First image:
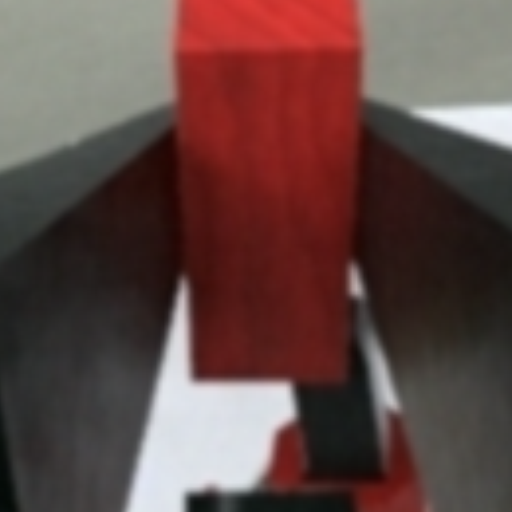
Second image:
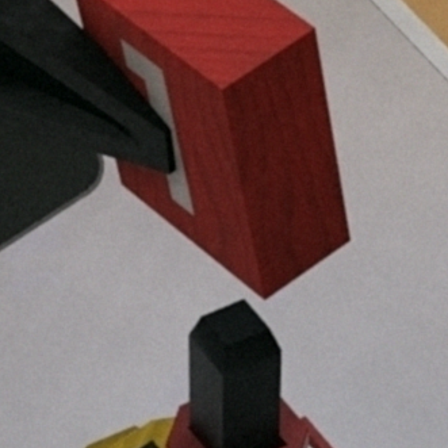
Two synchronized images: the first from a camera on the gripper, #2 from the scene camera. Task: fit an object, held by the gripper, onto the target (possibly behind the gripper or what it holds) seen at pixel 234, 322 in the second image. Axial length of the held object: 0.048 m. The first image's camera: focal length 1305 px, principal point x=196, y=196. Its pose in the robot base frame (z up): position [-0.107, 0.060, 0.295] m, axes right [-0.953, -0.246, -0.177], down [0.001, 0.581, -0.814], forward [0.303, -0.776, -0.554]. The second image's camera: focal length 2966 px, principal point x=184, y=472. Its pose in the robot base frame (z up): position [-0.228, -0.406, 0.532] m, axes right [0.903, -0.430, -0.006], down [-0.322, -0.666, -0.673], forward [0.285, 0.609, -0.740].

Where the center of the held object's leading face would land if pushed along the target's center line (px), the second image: x=233, y=276
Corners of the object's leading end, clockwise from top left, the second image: x=120, y=185, x=205, y=128, x=352, y=241, x=265, y=302
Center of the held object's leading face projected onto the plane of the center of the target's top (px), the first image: x=281, y=359
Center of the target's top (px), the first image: x=328, y=312
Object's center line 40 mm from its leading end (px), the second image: x=198, y=37
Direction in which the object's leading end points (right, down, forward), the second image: [0.16, 0.63, 0.76]
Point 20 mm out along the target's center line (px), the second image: x=235, y=237
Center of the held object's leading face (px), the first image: x=266, y=275
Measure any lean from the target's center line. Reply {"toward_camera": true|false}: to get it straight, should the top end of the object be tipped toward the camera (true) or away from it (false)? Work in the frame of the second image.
{"toward_camera": false}
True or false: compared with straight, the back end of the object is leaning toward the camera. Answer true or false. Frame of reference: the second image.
true
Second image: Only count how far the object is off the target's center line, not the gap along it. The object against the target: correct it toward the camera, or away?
toward the camera
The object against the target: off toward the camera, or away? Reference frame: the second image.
away
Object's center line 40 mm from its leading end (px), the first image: x=265, y=16
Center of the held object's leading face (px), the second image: x=234, y=212
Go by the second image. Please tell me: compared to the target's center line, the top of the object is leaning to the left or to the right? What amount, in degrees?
Left, 9°
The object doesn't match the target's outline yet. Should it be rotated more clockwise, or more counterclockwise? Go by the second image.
It should be rotated more clockwise.
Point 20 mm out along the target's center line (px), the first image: x=310, y=201
